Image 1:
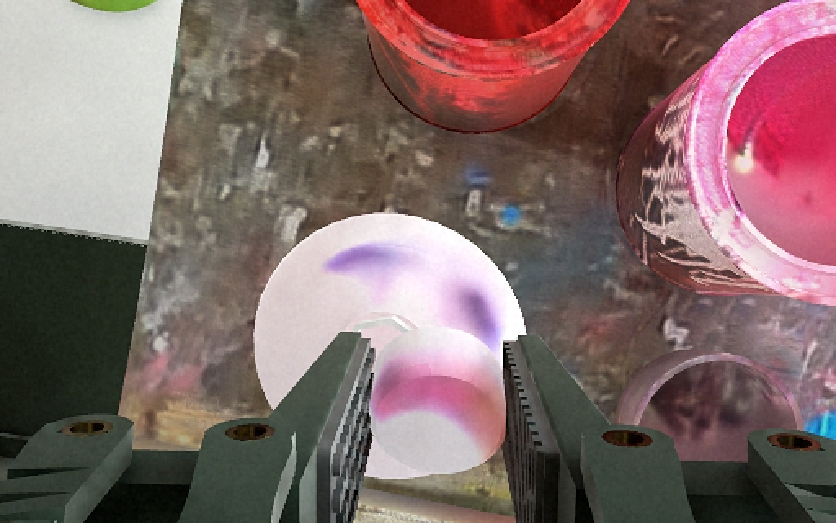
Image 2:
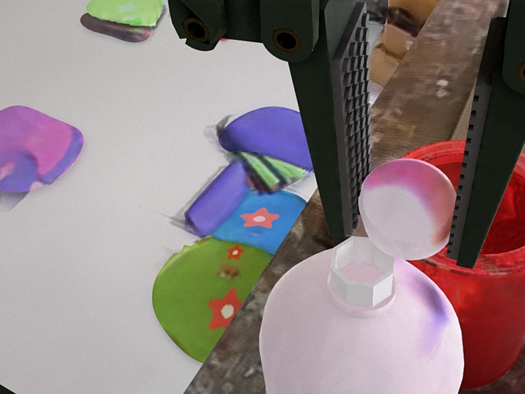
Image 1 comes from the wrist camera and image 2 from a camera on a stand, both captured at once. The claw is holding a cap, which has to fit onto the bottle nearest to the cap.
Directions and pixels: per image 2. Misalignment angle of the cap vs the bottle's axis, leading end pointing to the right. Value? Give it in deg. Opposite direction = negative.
5
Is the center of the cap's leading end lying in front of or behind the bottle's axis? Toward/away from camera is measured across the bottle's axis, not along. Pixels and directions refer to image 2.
In front
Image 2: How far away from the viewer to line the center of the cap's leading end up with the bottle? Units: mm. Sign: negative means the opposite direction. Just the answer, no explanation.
3
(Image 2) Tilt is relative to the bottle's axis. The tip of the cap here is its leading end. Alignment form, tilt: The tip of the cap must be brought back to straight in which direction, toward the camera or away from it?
The tip must be brought back 26° toward the camera.
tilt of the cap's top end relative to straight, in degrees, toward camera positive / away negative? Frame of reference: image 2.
+26°
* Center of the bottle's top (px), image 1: x=381, y=364
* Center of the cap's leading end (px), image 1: x=438, y=380
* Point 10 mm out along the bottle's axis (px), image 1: x=378, y=368
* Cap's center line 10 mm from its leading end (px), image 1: x=437, y=408
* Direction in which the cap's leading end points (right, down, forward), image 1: [0.03, -0.44, 0.90]
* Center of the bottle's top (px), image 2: x=362, y=260
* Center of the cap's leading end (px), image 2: x=407, y=216
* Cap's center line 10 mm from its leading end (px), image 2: x=406, y=206
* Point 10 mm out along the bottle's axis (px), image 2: x=362, y=241
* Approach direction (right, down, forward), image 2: [0.10, 0.70, 0.71]
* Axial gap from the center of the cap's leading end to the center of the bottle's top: 27 mm
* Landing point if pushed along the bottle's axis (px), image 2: x=402, y=270
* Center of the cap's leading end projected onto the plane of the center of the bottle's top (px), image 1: x=437, y=366
